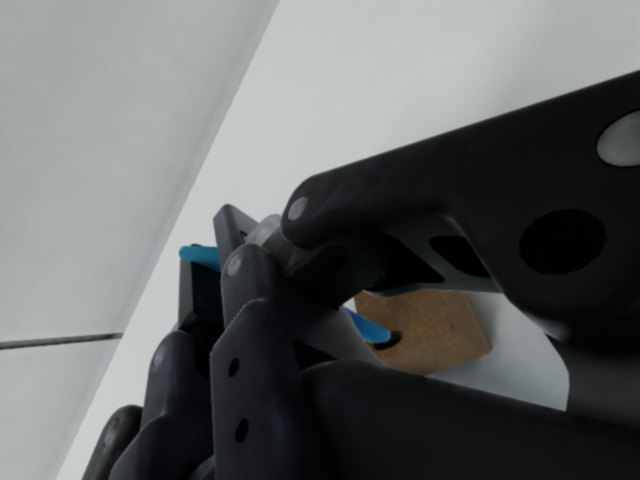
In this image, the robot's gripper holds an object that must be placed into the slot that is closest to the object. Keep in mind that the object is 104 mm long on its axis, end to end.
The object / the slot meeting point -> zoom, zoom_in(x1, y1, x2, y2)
zoom_in(330, 300, 450, 420)
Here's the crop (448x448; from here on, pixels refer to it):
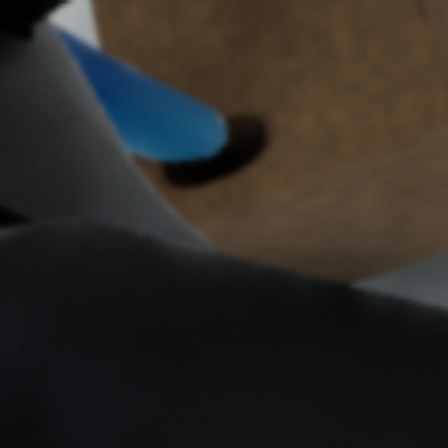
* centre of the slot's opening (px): (213, 151)
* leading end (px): (209, 148)
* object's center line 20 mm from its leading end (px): (117, 103)
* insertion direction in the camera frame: [0.63, 0.43, 0.65]
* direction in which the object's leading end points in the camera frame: [0.64, 0.43, 0.64]
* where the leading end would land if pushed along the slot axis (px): (253, 170)
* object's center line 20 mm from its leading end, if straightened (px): (118, 103)
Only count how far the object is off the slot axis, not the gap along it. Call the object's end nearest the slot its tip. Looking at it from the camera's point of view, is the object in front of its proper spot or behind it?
front
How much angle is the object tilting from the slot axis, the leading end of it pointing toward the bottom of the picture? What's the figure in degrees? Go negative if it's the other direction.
0.0
